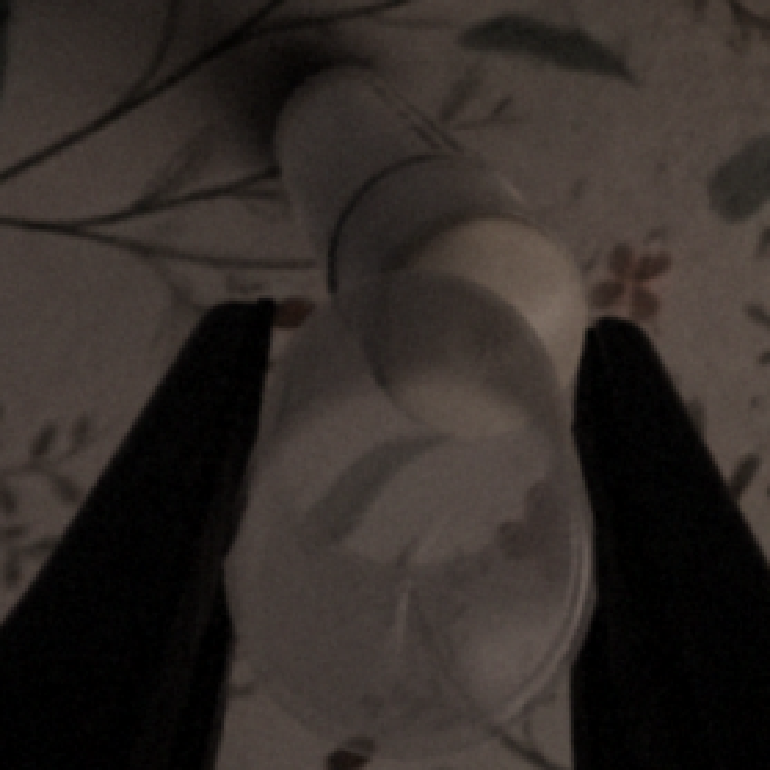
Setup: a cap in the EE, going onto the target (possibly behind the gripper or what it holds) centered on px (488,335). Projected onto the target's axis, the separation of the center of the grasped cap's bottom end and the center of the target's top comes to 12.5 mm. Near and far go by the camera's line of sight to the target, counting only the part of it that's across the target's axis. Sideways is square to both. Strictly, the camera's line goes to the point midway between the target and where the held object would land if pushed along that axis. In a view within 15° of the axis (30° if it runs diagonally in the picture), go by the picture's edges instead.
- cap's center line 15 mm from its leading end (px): [413, 500]

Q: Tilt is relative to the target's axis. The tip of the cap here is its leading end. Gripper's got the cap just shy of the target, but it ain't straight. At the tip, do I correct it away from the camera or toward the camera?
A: Toward

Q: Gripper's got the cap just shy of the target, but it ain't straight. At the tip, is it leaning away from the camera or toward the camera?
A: Away
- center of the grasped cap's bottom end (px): [414, 420]
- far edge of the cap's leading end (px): [488, 553]
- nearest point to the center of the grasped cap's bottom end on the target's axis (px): [525, 387]
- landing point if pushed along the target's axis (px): [387, 363]
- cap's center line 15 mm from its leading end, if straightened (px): [456, 508]

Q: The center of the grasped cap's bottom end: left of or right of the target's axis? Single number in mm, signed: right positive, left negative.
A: -9.7

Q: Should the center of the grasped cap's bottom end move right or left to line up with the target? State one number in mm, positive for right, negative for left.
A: 9.7

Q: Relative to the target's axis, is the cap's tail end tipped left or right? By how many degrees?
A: 9° left

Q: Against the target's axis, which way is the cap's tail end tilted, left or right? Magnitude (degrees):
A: 9° left
